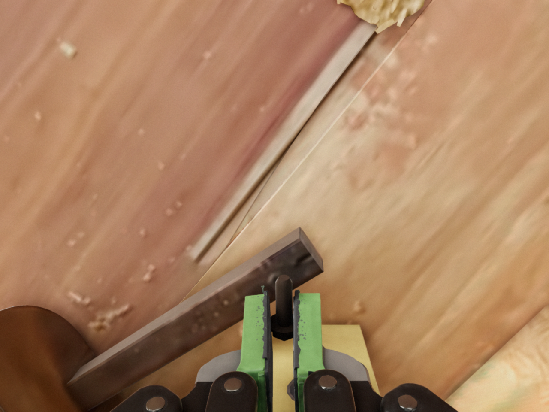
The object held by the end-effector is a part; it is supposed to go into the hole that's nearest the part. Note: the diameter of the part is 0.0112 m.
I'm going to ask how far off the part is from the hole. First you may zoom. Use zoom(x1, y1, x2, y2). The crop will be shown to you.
zoom(180, 192, 400, 412)
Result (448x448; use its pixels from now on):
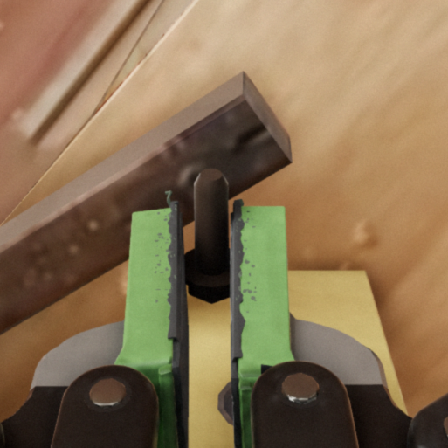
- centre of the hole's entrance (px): [270, 402]
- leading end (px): [212, 287]
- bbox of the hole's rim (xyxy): [223, 374, 316, 432]
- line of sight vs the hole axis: 54.9°
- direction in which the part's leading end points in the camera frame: [0.02, 0.91, 0.40]
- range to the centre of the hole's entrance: 17.6 cm
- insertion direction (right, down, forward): [0.03, 0.97, 0.22]
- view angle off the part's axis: 50.5°
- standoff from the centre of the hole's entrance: 23.6 mm

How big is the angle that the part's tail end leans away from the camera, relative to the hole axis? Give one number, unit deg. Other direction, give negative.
-10.8

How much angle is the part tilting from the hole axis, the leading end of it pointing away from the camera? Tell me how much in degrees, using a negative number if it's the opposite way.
10.8

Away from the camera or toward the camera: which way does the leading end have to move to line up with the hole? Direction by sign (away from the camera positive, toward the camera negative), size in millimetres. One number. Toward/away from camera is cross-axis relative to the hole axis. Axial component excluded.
2.3
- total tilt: 10.9°
